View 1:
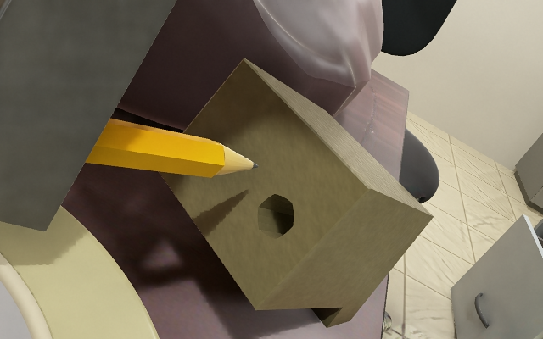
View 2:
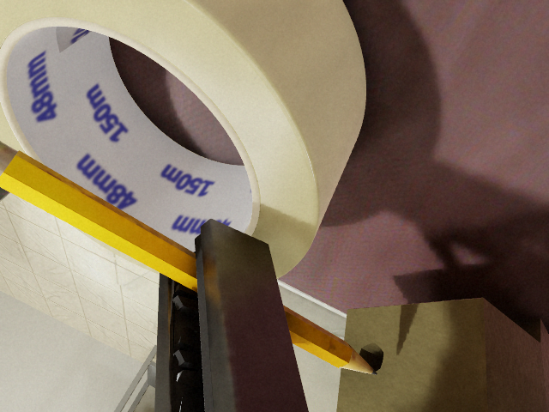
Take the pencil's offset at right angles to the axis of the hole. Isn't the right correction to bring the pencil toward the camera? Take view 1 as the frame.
Yes
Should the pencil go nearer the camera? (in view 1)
Yes
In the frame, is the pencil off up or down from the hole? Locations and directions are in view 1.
up
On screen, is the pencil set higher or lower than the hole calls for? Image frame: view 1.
higher
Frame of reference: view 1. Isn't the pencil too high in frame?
Yes
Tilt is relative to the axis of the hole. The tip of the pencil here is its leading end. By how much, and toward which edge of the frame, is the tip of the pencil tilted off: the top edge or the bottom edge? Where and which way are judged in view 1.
6° toward the top edge
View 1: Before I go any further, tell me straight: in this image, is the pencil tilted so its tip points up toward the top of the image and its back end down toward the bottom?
Yes
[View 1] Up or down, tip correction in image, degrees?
Down 6°
